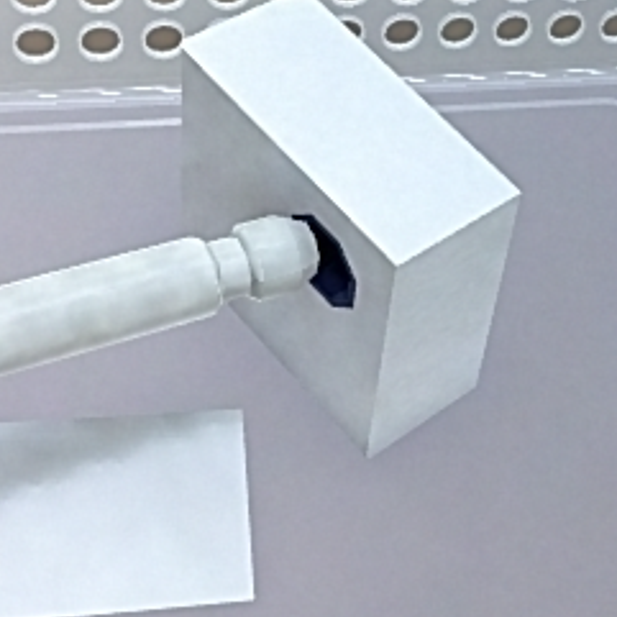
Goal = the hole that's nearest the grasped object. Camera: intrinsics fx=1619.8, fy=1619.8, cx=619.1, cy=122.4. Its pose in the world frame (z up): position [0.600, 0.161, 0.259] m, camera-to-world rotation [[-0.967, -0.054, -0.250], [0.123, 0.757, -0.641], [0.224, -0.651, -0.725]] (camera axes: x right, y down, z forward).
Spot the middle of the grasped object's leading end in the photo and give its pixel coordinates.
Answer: (308, 246)
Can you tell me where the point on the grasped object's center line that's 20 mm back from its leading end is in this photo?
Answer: (188, 279)
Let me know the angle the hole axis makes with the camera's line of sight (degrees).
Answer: 66°
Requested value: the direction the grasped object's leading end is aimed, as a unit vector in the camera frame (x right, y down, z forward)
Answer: [0.83, -0.21, 0.52]
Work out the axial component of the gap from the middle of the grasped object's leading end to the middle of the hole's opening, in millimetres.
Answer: 1.8 mm
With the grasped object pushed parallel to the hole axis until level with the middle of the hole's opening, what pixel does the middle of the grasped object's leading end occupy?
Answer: (317, 241)
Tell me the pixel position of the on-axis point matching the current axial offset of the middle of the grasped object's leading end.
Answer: (313, 266)
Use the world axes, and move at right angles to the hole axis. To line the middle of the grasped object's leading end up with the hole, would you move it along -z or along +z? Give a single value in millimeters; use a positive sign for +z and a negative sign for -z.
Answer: -3.5
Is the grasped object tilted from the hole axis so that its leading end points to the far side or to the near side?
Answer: Near side
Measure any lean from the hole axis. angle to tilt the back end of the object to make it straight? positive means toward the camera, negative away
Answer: +4°
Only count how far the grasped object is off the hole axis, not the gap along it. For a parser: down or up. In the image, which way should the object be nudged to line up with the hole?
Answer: down
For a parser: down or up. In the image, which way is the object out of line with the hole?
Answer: up
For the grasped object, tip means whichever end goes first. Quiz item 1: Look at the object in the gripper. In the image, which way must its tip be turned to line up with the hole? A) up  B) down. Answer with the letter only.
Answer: A
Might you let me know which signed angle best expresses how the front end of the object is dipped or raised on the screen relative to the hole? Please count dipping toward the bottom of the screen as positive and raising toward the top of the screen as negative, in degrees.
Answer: +13°
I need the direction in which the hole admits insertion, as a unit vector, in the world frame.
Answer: [-0.80, -0.60, 0.00]
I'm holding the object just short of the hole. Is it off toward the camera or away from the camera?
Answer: It's off toward the camera.
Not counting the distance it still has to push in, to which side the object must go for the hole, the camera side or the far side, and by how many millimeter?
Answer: To the far side, 2.3 mm.
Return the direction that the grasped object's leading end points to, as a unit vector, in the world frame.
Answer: [-0.92, -0.39, -0.06]
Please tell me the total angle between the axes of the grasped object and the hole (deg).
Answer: 14°
